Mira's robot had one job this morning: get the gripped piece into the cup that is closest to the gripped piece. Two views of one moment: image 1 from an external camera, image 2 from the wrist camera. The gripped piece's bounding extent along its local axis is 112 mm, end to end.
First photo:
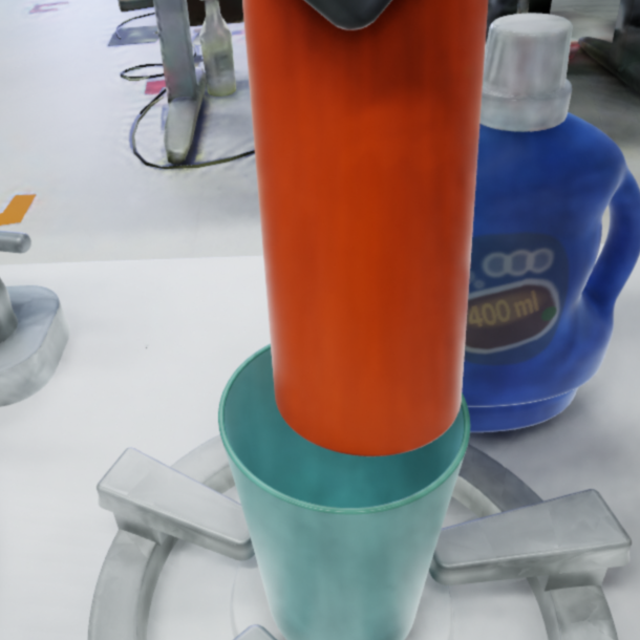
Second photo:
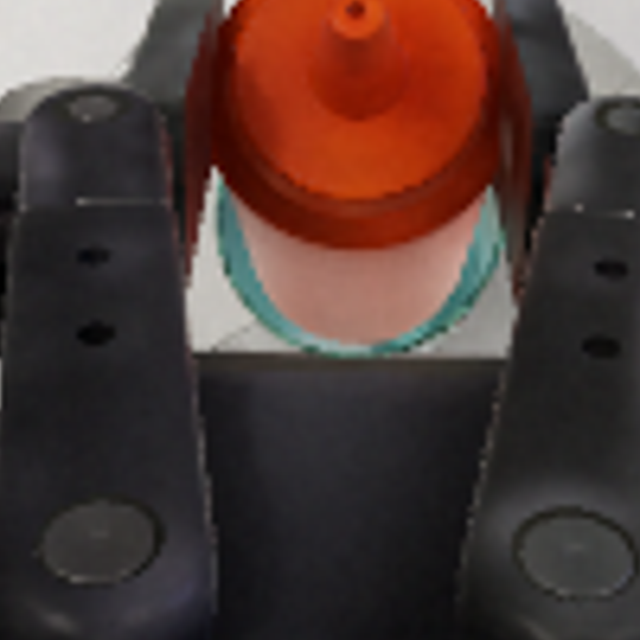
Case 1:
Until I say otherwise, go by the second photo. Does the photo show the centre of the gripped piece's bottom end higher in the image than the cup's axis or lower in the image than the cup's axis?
lower
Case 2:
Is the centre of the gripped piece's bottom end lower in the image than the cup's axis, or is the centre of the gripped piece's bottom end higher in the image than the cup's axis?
lower
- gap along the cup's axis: 0.35 cm
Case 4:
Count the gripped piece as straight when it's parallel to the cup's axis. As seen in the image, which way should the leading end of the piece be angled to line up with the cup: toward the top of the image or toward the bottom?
top
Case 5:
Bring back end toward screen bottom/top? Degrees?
Toward screen bottom, 2°
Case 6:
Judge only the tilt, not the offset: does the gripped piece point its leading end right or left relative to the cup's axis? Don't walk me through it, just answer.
left
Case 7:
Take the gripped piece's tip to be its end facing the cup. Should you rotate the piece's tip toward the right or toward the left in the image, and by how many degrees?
Toward the right, 6°
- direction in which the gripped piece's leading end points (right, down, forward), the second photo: [-0.01, 0.37, 0.93]
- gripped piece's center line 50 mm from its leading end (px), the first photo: [362, 146]
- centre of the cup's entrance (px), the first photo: [340, 407]
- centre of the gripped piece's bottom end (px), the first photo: [365, 394]
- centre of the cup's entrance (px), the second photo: [359, 208]
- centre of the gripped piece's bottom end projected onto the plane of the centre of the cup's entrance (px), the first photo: [365, 407]
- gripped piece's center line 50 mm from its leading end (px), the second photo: [358, 163]
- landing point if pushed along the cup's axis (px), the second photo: [360, 237]
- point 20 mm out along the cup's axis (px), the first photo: [340, 329]
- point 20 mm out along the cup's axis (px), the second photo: [346, 185]
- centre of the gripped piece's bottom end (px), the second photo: [358, 234]
